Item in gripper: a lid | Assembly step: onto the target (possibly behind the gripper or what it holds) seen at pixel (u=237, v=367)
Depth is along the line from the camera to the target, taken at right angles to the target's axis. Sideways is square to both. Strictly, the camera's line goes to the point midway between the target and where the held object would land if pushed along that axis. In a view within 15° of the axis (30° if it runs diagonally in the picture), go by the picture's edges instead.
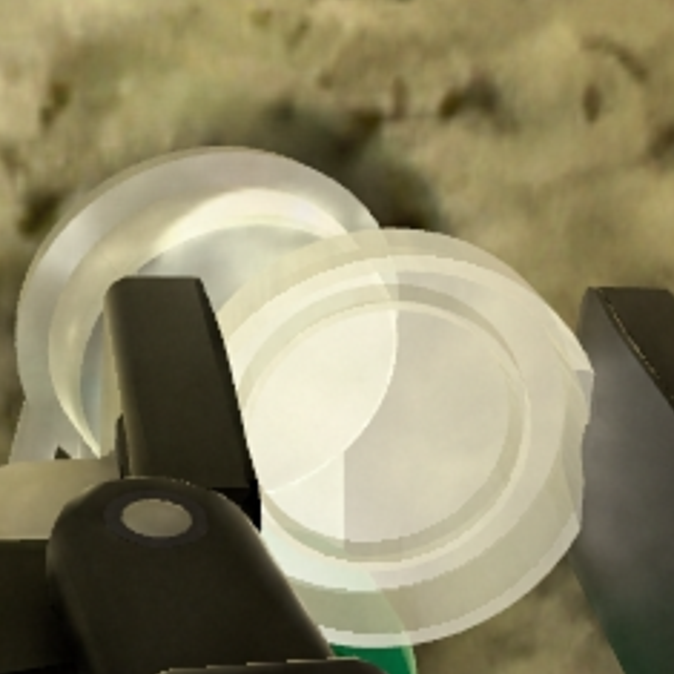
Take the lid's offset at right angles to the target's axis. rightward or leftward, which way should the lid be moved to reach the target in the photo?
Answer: leftward
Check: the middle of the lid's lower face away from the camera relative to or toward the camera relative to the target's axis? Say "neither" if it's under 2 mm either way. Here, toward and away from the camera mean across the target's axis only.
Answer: away
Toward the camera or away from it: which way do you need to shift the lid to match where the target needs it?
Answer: Toward
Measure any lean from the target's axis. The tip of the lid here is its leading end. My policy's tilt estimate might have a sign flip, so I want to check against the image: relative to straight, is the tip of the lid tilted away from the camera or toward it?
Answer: The tip is tilted away from the camera.
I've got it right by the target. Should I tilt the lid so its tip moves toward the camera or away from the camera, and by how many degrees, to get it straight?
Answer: Tip toward the camera, 8°
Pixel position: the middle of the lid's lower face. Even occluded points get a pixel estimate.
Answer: [375, 416]
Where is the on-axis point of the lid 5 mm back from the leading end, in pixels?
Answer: [387, 444]
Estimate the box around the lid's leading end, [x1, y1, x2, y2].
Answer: [175, 226, 573, 594]
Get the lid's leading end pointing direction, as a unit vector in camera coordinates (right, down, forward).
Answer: [-0.03, -0.33, 0.94]
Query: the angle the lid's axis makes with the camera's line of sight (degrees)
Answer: 28
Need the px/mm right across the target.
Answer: 12.7
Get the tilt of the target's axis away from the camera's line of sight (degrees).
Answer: 32
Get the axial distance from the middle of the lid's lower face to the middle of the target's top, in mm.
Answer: 6.1
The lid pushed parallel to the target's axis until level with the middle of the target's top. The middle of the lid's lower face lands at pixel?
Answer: [347, 381]
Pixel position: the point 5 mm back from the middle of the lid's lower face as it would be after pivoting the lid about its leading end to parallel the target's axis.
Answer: [398, 446]
